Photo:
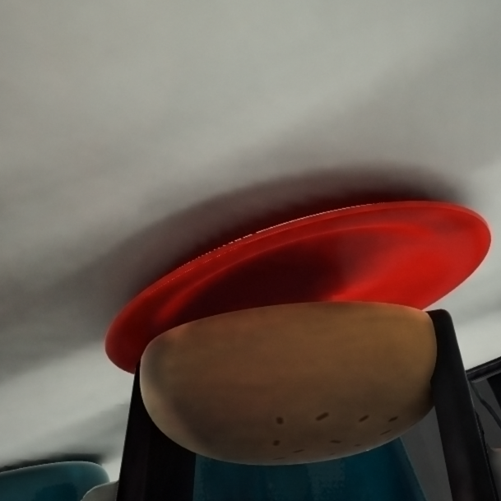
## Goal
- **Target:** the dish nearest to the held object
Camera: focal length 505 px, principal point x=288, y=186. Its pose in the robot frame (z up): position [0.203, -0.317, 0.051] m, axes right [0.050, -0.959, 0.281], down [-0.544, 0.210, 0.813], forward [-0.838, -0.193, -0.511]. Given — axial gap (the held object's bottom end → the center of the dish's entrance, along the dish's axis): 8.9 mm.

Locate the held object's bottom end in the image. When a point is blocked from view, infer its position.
x=293, y=342
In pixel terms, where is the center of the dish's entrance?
x=302, y=311
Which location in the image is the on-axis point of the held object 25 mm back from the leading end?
x=303, y=462
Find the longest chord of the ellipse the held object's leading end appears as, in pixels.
289 px
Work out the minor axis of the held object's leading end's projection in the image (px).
76 px
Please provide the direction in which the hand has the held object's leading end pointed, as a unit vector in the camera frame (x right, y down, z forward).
[-0.08, -0.85, 0.52]
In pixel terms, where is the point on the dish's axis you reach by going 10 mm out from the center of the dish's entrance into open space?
x=314, y=349
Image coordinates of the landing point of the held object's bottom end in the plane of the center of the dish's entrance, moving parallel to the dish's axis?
x=283, y=307
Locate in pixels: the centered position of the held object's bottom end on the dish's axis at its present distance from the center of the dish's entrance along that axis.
x=313, y=344
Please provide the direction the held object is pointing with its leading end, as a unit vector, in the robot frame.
[0.02, -0.20, -0.98]
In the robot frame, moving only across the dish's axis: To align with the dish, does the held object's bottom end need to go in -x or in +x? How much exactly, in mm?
-x, 7.4 mm
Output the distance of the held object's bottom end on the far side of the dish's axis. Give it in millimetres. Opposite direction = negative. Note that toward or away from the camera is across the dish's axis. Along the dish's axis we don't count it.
-8.1
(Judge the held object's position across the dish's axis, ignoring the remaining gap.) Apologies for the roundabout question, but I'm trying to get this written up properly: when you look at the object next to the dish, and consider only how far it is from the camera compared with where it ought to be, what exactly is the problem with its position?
It's too close to the camera
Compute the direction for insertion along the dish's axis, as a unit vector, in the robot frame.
[0.00, 0.00, -1.00]
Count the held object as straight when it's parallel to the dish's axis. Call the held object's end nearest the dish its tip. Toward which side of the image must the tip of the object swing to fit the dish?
Left
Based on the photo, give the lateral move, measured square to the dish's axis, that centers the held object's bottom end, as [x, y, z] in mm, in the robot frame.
[-7.4, -5.5, 0.0]
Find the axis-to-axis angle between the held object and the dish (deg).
11.9°
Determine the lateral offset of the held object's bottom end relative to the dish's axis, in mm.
9.2 mm
